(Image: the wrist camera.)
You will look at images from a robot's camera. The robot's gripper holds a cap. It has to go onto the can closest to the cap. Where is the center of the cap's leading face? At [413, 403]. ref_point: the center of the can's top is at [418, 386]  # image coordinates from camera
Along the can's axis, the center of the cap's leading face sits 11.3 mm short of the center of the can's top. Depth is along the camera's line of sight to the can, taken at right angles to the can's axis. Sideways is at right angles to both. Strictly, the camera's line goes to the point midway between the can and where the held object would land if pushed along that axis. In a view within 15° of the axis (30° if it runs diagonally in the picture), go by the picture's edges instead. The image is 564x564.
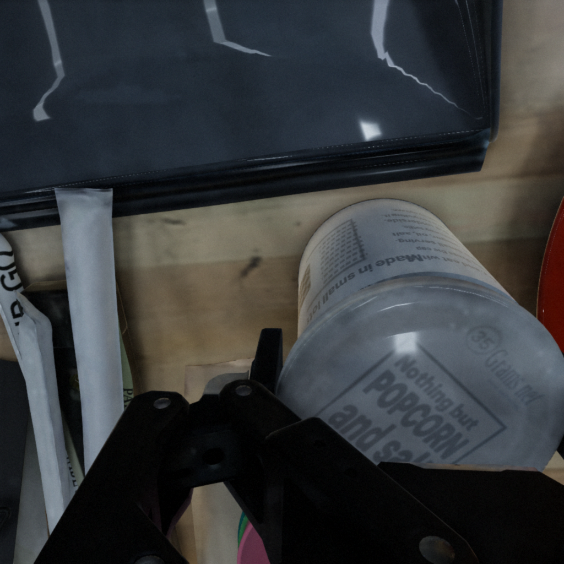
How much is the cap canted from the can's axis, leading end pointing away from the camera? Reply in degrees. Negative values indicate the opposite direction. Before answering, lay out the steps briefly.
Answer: If it were straight, the cap would be seen about 38° from end-on
It's seen about 37° from end-on
Its tail end leans 38 - 37 = 1° toward the camera, so its leading end points away from the camera
=> 1

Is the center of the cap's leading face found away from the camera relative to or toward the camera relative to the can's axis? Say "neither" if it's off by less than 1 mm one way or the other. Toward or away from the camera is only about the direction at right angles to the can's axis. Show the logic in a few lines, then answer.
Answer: Leading end at [413, 403], can at [418, 386]
Gap along the axis ≈ 11.3 mm
Pushed straight on, it lands at [406, 380]
Its miss has a component of 8.7 px toward the camera
Scale that way ≈ 2.78 px/mm
Offset = 8.7 / 2.78 = 3.1 mm
=> Toward
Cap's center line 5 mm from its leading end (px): [417, 415]
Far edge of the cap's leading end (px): [447, 503]
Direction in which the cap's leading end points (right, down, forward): [0.04, -0.37, 0.93]
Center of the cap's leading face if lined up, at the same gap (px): [427, 409]
